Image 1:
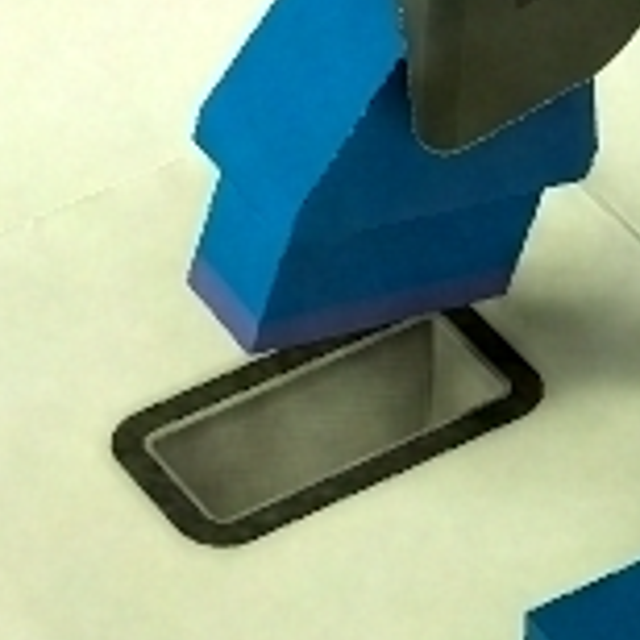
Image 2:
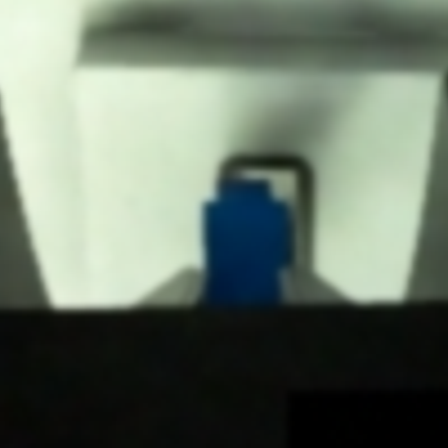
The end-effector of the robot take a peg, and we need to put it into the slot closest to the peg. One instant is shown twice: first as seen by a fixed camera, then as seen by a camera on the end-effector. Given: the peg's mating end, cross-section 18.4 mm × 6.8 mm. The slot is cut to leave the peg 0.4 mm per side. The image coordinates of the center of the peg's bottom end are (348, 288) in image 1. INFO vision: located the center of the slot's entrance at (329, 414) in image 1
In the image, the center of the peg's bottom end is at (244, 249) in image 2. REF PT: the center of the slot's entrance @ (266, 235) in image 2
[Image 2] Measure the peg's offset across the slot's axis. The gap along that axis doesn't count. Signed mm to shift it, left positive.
-2.6 mm

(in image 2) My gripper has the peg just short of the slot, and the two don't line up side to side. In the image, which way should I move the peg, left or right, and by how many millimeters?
Right, 2.6 mm

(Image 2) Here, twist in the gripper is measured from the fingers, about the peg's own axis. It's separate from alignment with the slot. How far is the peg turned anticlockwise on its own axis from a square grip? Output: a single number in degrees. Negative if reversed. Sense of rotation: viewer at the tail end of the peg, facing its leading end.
-0.2

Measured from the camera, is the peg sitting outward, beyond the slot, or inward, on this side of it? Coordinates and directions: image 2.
Inward

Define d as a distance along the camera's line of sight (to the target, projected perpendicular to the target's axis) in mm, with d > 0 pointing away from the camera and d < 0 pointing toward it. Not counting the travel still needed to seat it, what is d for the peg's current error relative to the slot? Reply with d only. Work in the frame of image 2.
-2.6

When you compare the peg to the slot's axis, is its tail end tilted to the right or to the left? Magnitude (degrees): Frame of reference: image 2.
Right, 3.4°

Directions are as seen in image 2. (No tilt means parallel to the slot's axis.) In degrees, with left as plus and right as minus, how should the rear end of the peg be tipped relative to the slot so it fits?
+3.4°

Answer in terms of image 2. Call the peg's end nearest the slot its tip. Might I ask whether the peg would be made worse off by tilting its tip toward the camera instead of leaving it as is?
No
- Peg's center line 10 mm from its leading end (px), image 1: (394, 151)
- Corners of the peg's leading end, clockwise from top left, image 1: (184, 281), (442, 223), (507, 295), (248, 357)
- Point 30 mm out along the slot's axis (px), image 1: (337, 0)
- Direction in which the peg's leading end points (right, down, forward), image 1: [-0.28, 0.78, 0.56]
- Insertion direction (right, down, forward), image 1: [-0.04, 0.77, 0.64]
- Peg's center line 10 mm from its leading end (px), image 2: (245, 288)
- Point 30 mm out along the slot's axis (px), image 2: (254, 414)
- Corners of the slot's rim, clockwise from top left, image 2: (236, 170), (296, 172), (295, 297), (238, 295)
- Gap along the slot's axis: 6.4 mm
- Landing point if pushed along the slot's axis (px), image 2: (247, 216)
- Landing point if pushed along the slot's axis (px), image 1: (346, 371)
